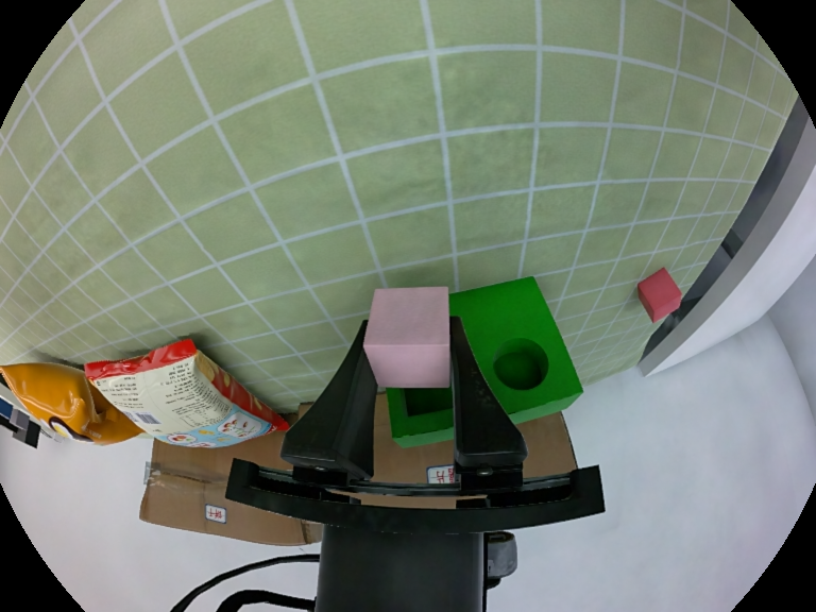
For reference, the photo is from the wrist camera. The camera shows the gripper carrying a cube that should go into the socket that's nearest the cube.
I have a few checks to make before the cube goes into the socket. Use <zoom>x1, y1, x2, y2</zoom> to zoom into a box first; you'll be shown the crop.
<zoom>370, 320, 520, 470</zoom>
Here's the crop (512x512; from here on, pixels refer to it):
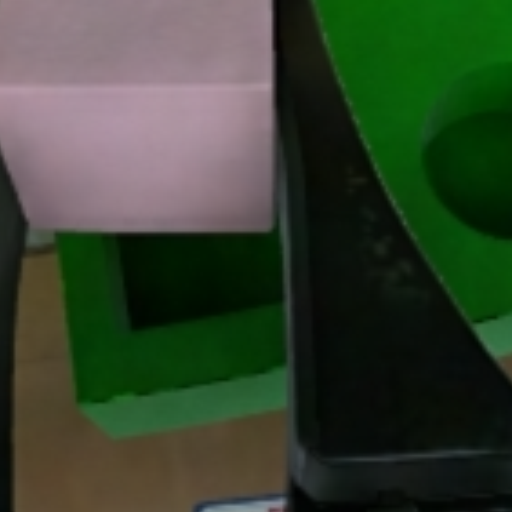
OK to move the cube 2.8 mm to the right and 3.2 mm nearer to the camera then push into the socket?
Not yet. Tilt the cube's back end 5° to the left and 8° nearer to the camera, pivoting on its leading end. Roll it 11° anticlockwise, as seen from its back end. Then make that move, and push it straight in.
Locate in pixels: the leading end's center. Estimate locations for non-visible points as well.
(157, 133)
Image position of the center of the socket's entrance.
(202, 220)
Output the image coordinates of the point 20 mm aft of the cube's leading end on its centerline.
(143, 51)
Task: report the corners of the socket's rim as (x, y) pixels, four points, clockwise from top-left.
(90, 150), (281, 111), (323, 293), (115, 334)
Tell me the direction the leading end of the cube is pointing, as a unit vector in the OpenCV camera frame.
[0.11, 0.70, 0.71]
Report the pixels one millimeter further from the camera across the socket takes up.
5.2
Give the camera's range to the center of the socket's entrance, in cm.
18.8 cm
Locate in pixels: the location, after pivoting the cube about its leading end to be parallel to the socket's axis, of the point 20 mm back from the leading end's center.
(136, 71)
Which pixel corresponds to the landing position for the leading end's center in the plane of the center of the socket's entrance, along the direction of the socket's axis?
(182, 209)
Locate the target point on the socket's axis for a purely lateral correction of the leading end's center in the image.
(180, 146)
